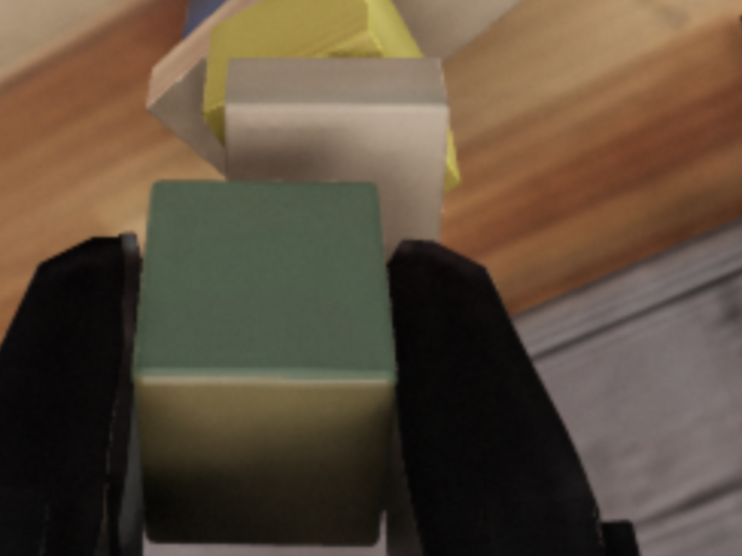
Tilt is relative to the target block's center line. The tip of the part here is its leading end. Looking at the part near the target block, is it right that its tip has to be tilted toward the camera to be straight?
No

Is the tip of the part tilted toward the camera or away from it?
toward

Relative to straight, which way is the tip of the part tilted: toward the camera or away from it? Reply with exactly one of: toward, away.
toward

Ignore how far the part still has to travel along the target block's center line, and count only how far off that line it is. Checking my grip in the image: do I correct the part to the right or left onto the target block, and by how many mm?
Right, 9 mm

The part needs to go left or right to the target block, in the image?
Right
